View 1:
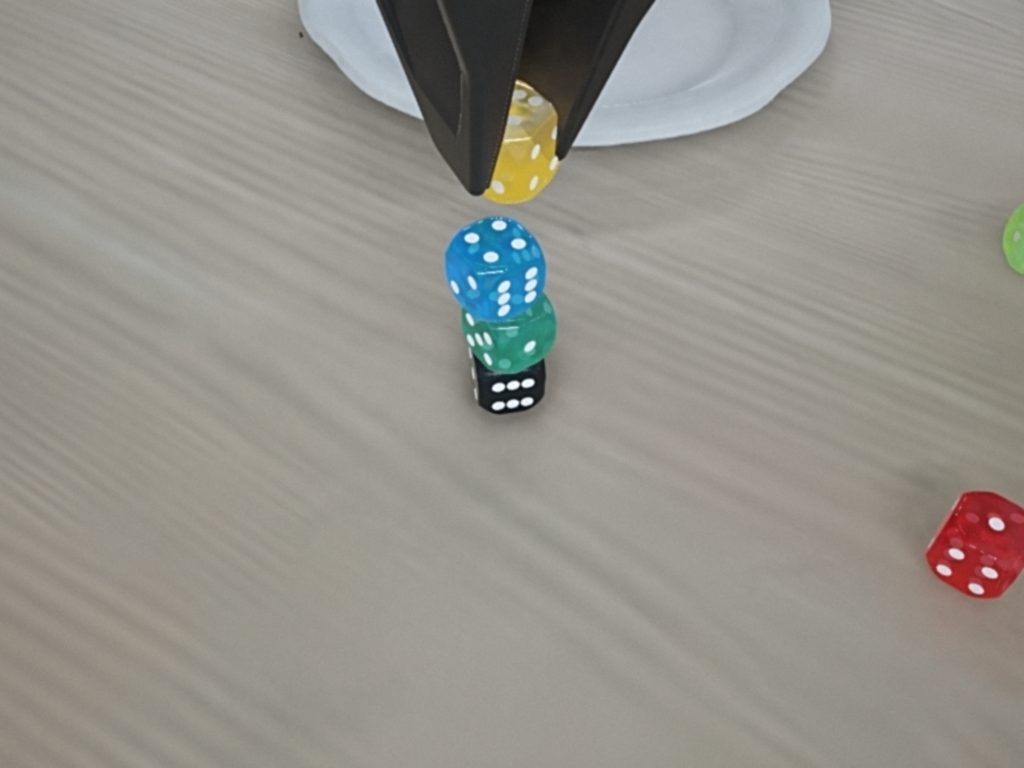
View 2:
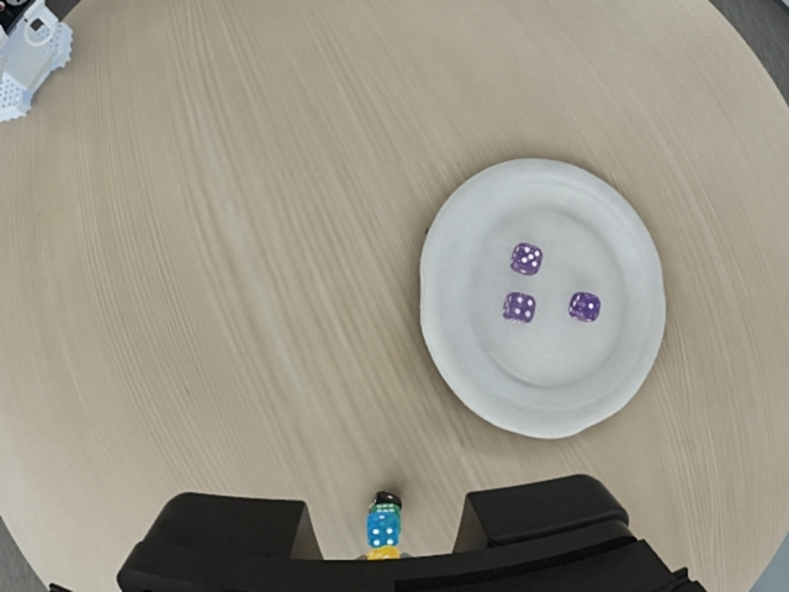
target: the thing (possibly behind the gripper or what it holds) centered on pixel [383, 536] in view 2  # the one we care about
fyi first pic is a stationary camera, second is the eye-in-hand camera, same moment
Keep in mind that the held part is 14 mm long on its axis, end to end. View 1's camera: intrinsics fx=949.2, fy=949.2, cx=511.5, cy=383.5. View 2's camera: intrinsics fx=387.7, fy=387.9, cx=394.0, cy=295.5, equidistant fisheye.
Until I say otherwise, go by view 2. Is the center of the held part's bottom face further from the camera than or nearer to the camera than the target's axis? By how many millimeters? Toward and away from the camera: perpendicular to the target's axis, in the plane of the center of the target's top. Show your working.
View 2: leading end at [385, 559], target at [383, 536]
View 1: leading end at [506, 177], target at [495, 240]
Let g be the gap along the axis, d the offset away from view 2's camera, and s the offset to the right in view 2
s ≈ 0.3 mm
In view 2 it looks 9.8 mm out along the axis: 0.48 g + 0.87 d = 9.8
In view 1 it looks 10.3 mm out along the axis: 0.74 g - 0.55 d + 0.39 s = 10.3
Solving: g = 15.7 mm, d = 2.6 mm
Answer: 2.6 mm further
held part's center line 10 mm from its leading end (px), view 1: [507, 125]
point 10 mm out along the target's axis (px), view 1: [495, 196]
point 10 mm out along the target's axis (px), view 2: [383, 547]
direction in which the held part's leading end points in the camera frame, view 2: [-0.06, 0.11, 0.99]
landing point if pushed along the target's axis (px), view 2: [384, 541]
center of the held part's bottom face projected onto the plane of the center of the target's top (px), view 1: [505, 248]

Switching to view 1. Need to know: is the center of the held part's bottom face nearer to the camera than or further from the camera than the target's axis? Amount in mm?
1.9 mm nearer

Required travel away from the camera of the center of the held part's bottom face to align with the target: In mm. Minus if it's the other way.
1.9
